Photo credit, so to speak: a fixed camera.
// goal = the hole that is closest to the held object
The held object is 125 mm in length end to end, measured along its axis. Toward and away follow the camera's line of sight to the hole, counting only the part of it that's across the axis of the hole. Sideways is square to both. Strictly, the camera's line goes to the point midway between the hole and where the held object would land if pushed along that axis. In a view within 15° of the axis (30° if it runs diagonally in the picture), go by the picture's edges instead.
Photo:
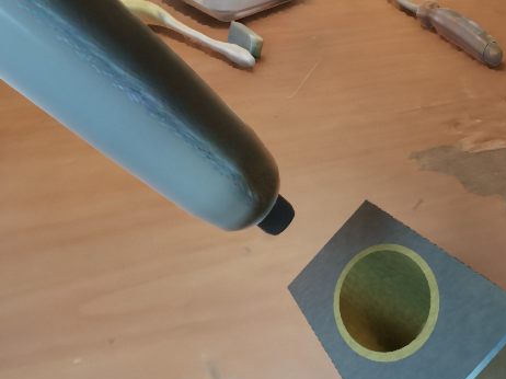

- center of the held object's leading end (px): (283, 222)
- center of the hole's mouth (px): (380, 296)
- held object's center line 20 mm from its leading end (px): (196, 149)
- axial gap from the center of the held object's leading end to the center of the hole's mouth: 2.47 cm
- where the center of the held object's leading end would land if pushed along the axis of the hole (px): (366, 292)
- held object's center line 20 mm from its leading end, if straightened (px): (196, 149)
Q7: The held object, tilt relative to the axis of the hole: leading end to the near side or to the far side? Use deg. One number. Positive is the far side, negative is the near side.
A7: -0.4
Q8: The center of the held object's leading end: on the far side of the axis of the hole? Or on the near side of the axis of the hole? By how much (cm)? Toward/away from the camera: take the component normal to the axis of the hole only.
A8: 0.56 cm to the far side
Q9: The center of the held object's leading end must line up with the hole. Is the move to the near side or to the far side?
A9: near side
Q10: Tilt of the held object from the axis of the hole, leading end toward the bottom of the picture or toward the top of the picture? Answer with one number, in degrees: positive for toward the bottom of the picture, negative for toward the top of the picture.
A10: -0.2
